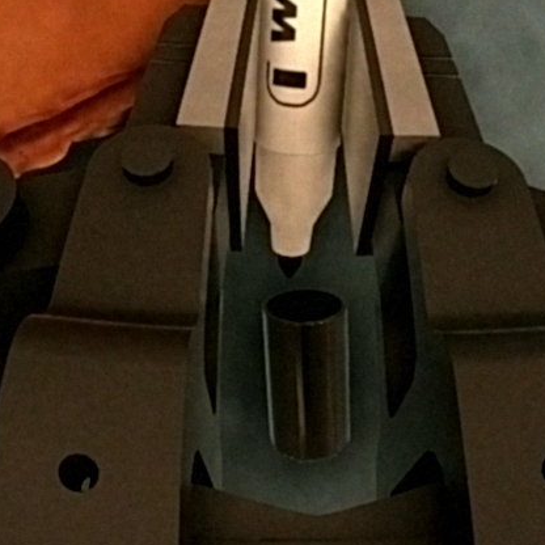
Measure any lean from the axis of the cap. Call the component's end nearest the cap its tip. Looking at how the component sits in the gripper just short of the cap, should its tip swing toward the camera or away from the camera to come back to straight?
Its tip should swing 10.4° toward the camera.

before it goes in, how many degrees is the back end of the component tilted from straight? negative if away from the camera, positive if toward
+10.4°

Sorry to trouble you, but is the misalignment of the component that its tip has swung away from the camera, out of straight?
Yes

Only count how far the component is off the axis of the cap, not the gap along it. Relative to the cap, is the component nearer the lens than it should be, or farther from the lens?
Farther

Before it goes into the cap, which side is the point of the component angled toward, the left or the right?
It's angled toward the left.

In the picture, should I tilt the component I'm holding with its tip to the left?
No

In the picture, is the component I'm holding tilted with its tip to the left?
Yes

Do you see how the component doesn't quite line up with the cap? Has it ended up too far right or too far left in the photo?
It's ended up too far left.

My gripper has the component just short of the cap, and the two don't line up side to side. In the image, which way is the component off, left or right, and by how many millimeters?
Left, 2.5 mm

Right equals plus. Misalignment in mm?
-2.5 mm
